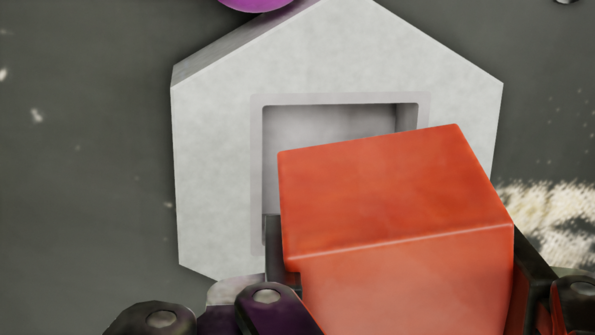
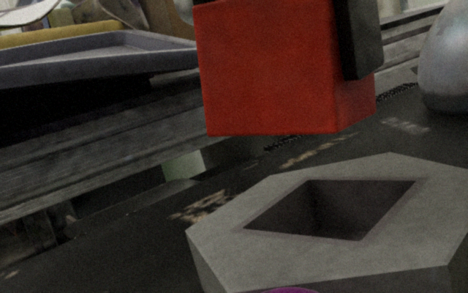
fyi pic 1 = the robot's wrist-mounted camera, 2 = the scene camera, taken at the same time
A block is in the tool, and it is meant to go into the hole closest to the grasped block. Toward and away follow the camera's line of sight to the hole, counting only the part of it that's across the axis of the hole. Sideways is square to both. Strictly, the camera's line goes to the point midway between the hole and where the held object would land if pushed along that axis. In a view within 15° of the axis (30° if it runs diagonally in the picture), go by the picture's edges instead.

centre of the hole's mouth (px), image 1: (338, 176)
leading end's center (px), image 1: (374, 209)
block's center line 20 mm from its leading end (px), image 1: (387, 255)
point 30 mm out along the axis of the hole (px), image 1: (358, 218)
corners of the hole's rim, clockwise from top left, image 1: (262, 105), (419, 102), (406, 239), (261, 246)
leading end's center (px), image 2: (295, 125)
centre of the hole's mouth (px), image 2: (329, 204)
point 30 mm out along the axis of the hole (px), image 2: (311, 128)
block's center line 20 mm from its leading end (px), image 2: (290, 69)
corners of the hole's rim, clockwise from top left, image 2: (241, 228), (308, 179), (416, 180), (359, 241)
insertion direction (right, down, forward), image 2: [0.26, 0.94, 0.21]
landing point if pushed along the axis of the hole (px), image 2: (315, 208)
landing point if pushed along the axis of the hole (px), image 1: (349, 163)
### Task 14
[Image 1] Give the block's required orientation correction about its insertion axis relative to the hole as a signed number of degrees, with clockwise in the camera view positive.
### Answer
11°
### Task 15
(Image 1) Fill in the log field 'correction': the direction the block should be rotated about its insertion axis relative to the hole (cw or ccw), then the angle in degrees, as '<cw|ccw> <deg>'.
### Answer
cw 11
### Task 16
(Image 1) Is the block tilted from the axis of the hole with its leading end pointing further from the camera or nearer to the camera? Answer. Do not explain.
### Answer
nearer
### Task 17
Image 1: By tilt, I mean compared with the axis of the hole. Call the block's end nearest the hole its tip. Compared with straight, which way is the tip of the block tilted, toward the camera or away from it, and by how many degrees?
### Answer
Toward the camera, 6°
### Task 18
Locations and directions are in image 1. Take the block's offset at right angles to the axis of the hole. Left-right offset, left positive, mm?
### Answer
-5.1 mm
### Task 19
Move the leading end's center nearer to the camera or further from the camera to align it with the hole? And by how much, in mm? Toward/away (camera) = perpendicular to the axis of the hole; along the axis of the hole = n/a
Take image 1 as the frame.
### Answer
2.2 mm further
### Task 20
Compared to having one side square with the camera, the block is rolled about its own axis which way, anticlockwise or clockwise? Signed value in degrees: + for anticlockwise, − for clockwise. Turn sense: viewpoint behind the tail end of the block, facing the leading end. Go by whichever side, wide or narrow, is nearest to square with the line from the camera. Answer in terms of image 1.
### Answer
-7
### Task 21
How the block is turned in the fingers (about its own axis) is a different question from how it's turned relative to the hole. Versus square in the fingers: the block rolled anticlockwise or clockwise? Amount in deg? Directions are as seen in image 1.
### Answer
9° anticlockwise
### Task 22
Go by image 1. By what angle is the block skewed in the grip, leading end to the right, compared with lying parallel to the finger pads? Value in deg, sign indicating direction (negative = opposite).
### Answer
0
